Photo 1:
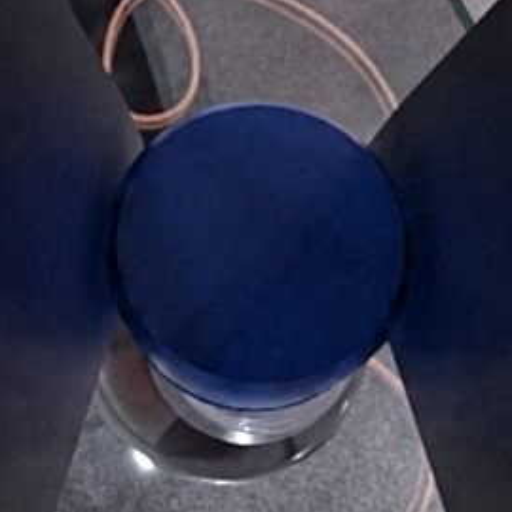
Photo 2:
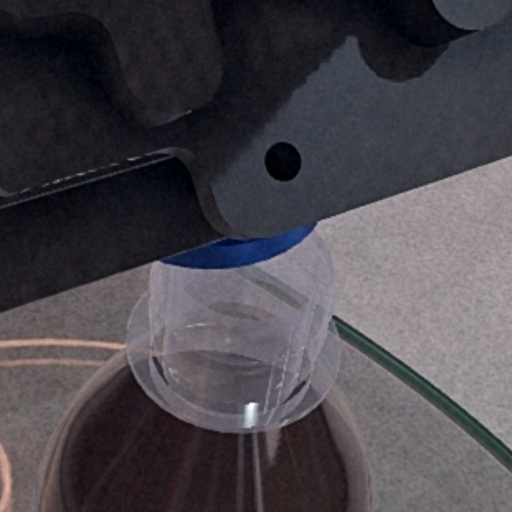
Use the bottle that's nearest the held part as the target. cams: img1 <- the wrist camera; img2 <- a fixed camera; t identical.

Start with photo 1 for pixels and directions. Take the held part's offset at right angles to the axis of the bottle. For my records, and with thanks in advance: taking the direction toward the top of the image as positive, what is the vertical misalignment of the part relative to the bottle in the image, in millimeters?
+6 mm
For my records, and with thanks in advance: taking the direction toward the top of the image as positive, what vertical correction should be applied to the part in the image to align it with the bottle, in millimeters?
-6 mm
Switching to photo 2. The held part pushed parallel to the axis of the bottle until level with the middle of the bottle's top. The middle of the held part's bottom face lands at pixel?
(208, 239)
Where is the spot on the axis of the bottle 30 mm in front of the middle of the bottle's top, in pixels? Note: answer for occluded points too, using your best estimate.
(276, 92)
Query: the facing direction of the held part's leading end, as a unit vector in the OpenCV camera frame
[-0.01, 0.75, 0.67]
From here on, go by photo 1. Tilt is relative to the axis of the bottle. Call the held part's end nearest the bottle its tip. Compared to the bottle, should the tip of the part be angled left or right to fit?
Left.
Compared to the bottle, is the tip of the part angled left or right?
Right.
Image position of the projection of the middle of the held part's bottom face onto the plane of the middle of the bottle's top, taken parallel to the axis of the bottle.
(242, 284)
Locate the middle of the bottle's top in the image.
(266, 331)
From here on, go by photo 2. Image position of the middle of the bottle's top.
(247, 262)
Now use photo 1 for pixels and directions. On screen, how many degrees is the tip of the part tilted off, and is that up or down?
7°, down
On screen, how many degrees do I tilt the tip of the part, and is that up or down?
7°, up
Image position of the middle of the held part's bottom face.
(250, 278)
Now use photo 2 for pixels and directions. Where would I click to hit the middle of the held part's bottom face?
(214, 194)
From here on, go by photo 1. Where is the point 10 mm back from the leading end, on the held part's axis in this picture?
(255, 259)
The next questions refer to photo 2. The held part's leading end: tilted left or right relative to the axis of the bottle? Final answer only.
right
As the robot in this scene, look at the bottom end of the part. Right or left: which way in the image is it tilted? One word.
right
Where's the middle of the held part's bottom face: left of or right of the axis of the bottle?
left
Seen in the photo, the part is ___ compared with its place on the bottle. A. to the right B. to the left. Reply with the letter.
B
